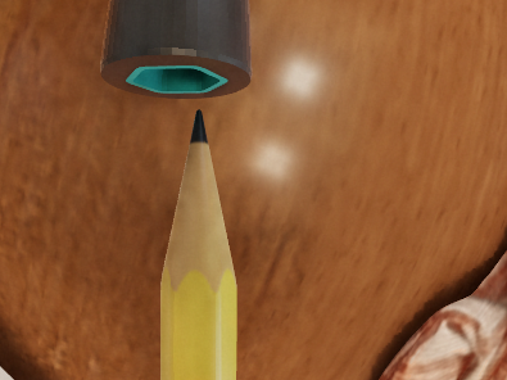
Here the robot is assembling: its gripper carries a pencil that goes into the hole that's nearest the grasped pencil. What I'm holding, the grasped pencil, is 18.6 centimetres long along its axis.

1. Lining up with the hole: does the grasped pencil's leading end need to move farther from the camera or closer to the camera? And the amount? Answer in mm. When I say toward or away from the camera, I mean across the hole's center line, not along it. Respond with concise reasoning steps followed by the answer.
Leading end at (199, 109), hole at (175, 81)
Gap along the axis ≈ 2.9 mm
Pushed straight in, it lands at (199, 85)
Its miss has a component of 3.4 px farther from the camera
Scale that way ≈ 2.38 px/mm
Offset = 3.4 / 2.38 = 1.4 mm
So: Closer, 1.4 mm

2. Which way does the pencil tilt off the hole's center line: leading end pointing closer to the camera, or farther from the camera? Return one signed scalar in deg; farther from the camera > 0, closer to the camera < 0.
10
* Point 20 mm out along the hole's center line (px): (170, 259)
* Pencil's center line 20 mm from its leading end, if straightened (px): (195, 280)
